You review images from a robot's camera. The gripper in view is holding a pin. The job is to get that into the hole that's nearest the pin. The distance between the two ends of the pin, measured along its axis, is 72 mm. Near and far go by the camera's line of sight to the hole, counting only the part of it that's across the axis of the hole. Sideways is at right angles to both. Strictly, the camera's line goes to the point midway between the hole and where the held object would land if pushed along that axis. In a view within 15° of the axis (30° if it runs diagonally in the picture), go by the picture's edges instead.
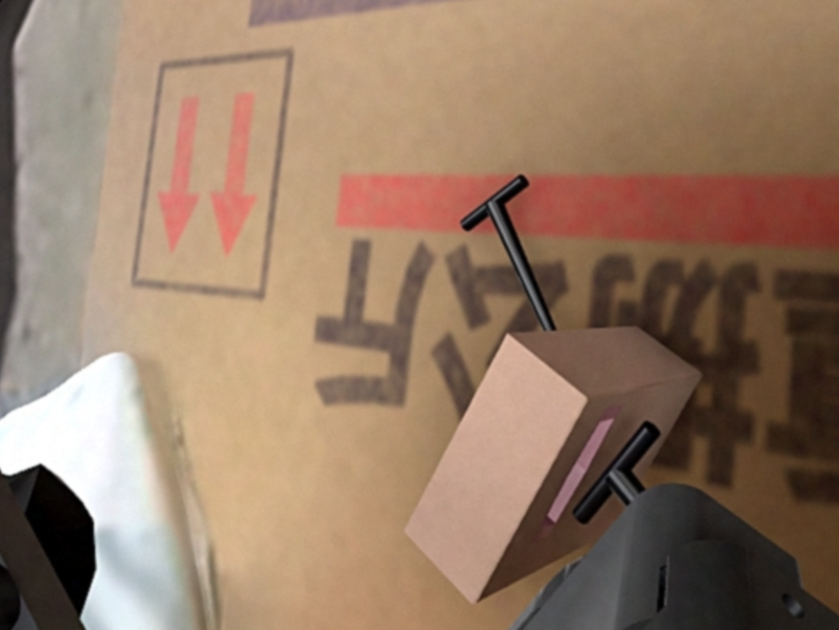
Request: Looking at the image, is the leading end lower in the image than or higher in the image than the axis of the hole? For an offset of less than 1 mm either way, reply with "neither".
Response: higher

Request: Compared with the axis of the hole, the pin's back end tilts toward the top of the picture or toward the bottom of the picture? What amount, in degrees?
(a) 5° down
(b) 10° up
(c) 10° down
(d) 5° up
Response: c

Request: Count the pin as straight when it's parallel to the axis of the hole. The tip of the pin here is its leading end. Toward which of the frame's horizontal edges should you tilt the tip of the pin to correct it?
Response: Toward the bottom edge

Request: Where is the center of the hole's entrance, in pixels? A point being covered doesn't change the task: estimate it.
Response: x=576, y=474

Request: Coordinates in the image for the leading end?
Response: x=609, y=464

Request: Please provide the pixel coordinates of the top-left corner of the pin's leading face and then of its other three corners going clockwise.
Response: x=640, y=421, x=650, y=419, x=580, y=506, x=569, y=509

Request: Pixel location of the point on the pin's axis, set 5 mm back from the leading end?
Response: x=622, y=481

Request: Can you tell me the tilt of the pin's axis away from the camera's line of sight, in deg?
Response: 73

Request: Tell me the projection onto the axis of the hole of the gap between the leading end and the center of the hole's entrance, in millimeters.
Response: 6.0

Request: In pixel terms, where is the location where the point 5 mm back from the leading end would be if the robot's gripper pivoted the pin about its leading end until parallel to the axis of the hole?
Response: x=625, y=478

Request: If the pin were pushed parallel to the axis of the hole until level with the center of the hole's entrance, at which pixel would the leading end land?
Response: x=590, y=448

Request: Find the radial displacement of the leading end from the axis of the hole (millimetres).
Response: 7.2
